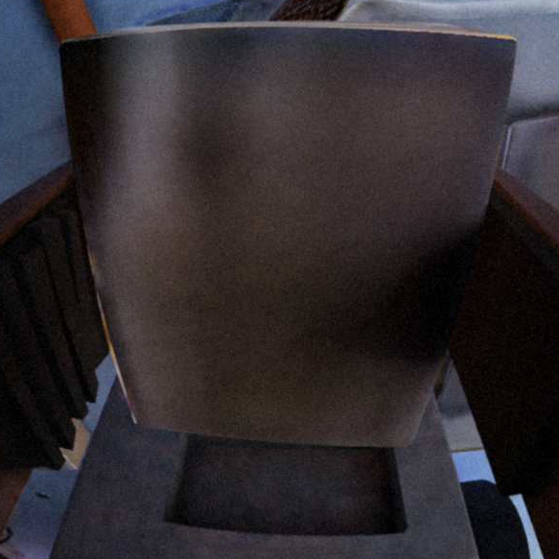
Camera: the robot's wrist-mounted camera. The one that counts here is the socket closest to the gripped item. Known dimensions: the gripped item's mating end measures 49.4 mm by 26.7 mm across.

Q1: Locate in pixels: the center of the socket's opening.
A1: [285, 479]
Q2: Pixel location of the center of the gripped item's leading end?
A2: [276, 395]
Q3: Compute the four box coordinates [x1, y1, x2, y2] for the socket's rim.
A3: [161, 422, 408, 532]
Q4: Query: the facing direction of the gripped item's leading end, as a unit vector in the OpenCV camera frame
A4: [-0.04, 0.92, 0.39]
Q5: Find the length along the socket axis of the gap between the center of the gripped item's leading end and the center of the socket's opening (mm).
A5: 30.9 mm
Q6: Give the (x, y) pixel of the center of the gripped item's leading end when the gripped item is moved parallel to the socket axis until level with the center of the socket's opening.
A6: [277, 473]
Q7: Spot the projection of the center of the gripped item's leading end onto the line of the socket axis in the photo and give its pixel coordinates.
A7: [287, 401]
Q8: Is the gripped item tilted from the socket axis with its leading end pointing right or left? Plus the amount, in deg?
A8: left, 1 deg
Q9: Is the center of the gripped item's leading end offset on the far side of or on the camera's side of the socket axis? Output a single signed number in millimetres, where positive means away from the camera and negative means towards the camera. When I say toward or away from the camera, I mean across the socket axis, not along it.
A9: 1.7
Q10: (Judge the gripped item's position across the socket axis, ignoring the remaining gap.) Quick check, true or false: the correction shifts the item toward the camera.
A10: True
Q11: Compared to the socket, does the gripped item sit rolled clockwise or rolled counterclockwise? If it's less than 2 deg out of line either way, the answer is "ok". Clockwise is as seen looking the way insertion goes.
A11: ok
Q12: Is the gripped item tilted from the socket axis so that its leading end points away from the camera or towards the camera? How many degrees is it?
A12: towards, 1 deg
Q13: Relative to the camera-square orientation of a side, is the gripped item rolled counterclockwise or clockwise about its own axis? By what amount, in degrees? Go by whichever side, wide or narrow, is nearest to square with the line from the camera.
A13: clockwise, 2 deg
